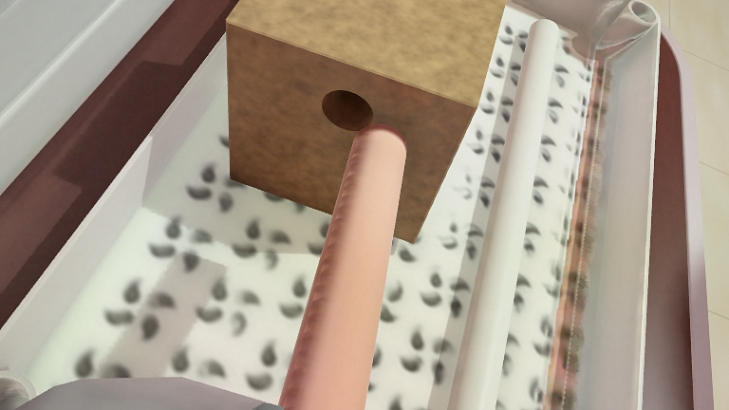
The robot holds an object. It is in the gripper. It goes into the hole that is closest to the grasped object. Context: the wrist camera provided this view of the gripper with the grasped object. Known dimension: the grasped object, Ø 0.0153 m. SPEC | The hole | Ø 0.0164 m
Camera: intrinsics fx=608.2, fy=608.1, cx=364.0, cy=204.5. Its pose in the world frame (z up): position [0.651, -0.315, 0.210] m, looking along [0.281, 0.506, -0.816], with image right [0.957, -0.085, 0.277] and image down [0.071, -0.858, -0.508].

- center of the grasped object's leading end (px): x=379, y=147
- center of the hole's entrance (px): x=347, y=111
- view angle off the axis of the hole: 47.4°
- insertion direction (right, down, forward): [0.29, -0.77, 0.58]
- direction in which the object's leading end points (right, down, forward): [0.15, -0.64, 0.76]
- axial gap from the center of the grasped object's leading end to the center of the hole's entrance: 12.5 mm

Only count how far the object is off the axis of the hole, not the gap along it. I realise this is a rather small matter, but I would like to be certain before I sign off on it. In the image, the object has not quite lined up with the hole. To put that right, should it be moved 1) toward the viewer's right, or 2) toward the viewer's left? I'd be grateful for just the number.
2

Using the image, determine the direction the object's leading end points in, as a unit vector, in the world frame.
[0.31, 0.92, -0.26]

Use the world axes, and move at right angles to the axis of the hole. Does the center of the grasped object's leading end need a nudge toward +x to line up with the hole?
no

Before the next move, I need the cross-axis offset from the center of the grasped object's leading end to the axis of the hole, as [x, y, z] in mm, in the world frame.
[-11.7, 4.9, -5.5]

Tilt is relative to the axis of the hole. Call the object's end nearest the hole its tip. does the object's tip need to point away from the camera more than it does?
no

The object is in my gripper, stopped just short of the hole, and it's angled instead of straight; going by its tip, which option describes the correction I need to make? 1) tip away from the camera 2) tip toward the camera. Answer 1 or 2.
2

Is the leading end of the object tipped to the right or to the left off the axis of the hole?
left

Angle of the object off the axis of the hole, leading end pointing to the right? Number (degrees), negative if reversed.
-4.1

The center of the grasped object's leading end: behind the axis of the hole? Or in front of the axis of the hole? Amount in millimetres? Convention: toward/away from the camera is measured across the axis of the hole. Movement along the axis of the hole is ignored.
5.2 mm in front

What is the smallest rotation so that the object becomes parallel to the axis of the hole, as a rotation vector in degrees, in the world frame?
[14, -6, -4]

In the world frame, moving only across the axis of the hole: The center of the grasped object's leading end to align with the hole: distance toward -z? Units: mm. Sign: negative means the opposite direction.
5.5
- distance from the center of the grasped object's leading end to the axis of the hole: 13.8 mm
